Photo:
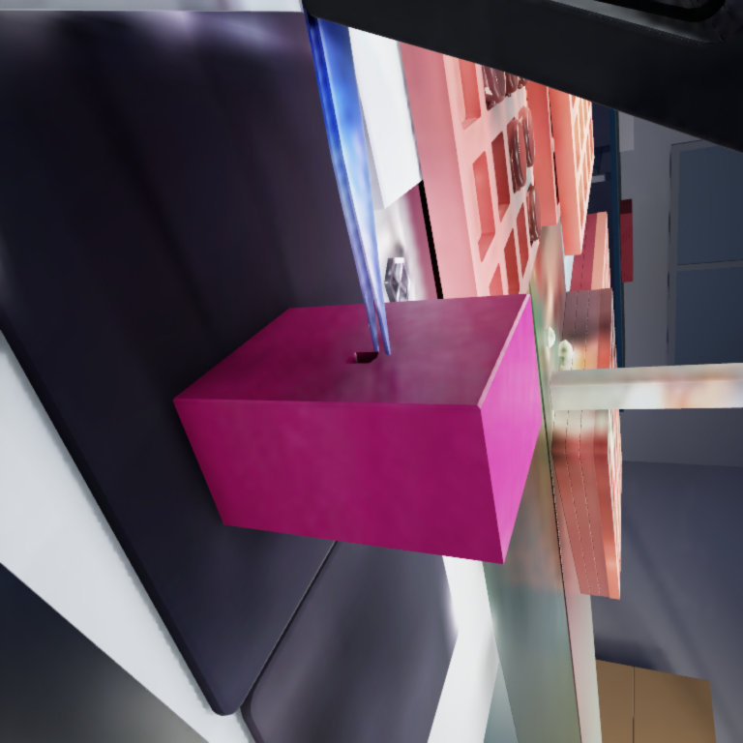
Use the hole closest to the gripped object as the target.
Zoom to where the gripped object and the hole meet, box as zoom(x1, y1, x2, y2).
zoom(300, 230, 460, 390)
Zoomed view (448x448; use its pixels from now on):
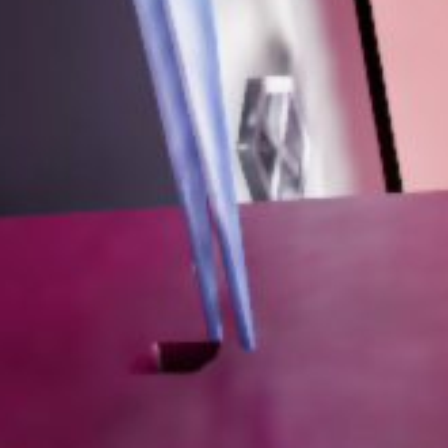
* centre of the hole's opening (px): (176, 357)
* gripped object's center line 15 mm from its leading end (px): (207, 189)
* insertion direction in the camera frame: [0.21, 0.88, 0.42]
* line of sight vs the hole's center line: 66.4°
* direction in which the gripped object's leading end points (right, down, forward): [0.14, 0.80, 0.59]
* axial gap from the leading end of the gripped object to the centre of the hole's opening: 1.2 mm
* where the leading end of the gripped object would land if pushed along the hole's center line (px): (235, 355)
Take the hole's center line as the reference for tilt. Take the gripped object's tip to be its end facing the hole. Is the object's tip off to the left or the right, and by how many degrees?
The left, 2.6°
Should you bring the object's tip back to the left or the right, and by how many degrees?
The right, 2.6°
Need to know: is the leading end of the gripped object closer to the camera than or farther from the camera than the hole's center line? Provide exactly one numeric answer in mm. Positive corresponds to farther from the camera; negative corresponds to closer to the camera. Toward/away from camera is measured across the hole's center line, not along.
-2.4
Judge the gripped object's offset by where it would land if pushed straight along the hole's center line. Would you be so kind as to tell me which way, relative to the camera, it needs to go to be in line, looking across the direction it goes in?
Away from the camera
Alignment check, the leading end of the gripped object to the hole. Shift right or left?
left
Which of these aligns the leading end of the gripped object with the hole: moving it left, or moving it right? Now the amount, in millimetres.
5.0 mm left
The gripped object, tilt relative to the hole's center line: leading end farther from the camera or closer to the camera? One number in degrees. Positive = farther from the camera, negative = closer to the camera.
+10.7
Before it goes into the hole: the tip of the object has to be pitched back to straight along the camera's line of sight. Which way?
Toward the lens
